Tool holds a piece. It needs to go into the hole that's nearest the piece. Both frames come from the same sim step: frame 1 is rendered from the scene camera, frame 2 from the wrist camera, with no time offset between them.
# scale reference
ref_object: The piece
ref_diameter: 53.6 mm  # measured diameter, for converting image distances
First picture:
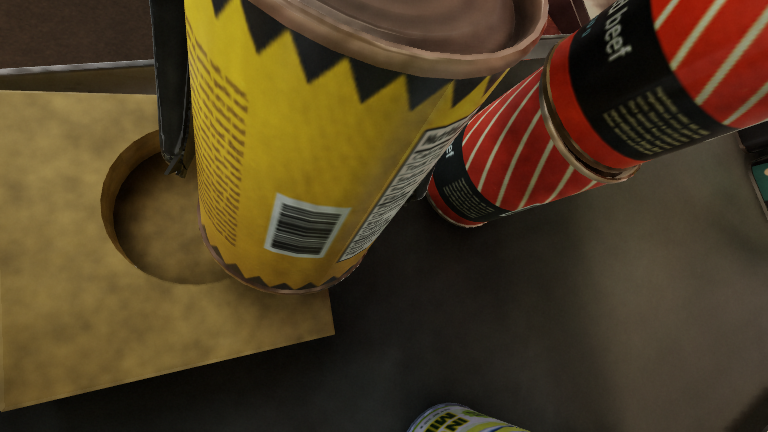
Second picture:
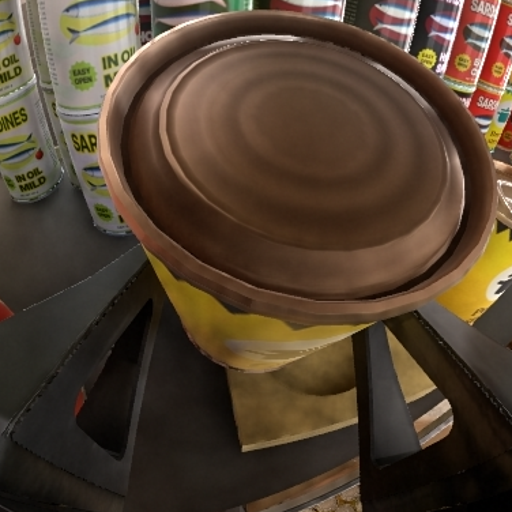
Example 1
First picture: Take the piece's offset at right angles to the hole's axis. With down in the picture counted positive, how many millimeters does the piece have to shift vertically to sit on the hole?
-5 mm
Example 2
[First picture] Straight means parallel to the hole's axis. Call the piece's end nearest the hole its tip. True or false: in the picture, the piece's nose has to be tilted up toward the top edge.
True
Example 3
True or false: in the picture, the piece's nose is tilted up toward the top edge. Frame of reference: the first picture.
False
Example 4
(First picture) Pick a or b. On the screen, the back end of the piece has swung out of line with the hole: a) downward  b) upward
b
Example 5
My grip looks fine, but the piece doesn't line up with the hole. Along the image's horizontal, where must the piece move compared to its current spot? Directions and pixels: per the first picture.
To the left of it.
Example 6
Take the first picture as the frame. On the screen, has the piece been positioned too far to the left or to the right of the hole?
It has been positioned too far to the right.
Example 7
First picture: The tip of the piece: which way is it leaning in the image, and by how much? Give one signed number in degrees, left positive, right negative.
-3.0°
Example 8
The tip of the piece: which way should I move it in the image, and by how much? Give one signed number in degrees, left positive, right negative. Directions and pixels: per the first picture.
3.0°
